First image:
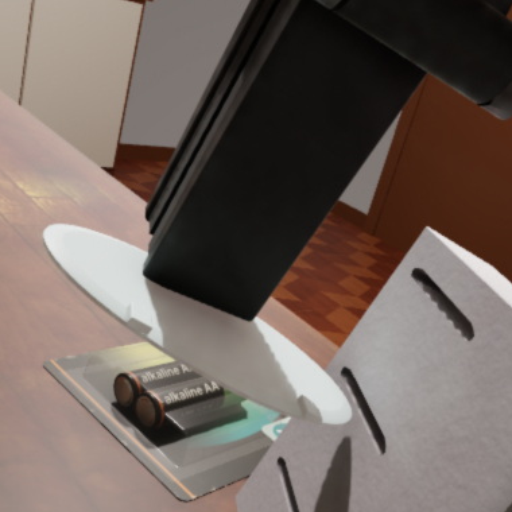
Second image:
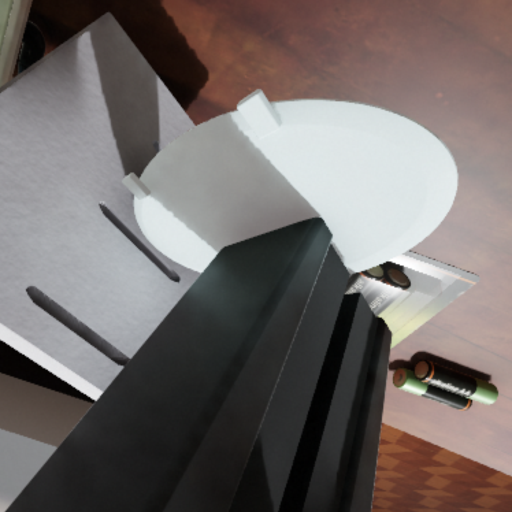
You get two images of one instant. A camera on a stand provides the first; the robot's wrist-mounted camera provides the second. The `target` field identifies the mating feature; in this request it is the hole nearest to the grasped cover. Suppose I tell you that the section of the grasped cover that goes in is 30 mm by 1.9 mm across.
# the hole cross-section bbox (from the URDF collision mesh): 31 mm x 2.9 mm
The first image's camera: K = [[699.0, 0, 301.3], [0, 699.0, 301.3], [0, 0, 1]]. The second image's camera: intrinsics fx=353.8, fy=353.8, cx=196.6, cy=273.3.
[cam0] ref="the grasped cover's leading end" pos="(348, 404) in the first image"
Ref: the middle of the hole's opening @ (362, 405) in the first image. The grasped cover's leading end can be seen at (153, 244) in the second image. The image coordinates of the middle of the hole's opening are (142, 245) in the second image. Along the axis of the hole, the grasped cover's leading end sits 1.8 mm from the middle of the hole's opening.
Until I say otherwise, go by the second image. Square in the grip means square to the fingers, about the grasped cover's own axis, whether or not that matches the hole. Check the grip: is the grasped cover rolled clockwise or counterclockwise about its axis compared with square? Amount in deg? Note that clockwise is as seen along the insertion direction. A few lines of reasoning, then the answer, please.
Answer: Across its leading end, its midline runs from (138, 229) to (167, 257)
Square in the fingers, that would run from (140, 228) to (166, 259)
So it's rolled about 6° counterclockwise
Answer: 6° counterclockwise
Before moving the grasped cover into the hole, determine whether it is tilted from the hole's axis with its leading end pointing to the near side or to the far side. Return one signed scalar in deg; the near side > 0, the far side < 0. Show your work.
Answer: Leading end at (153, 244)
50 mm back along its center line: (313, 199)
If it were straight, that would be at (325, 187)
The difference has a component of 13.6 px to the near side
At about 2.99 px/mm, that's 13.6 / 2.99 = 4.5 mm
Its back end leans asin(4.5 / 50) = 5° that way, so its leading end points to the far side
Answer: -5
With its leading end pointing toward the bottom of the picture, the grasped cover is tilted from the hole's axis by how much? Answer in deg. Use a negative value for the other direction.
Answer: -1
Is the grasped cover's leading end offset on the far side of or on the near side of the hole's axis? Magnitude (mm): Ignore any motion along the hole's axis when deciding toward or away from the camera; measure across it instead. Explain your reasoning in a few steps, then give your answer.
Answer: The second image: leading end at (153, 244), hole at (142, 245)
The first image: leading end at (348, 404), hole at (362, 405)
Let g be the gap along the axis, d the offset away from the second image's camera, and s the offset downward in the second image
s ≈ 0.5 mm
In the second image it looks 3.0 mm out along the axis: 0.57 g + 0.82 d = 3.0
In the first image it looks 2.7 mm out along the axis: 0.86 g + 0.42 d + 0.3 s = 2.7
Solving: g = 1.8 mm, d = 2.4 mm
Answer: 2.4 mm to the far side
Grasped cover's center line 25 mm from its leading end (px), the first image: (253, 351)
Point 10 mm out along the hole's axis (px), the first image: (323, 387)
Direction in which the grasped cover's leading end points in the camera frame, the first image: [0.76, 0.48, 0.44]
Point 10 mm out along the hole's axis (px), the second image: (164, 238)
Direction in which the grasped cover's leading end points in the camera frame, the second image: [-0.60, 0.07, 0.80]
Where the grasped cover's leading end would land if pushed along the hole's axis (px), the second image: (149, 245)
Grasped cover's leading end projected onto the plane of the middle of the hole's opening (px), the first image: (355, 407)
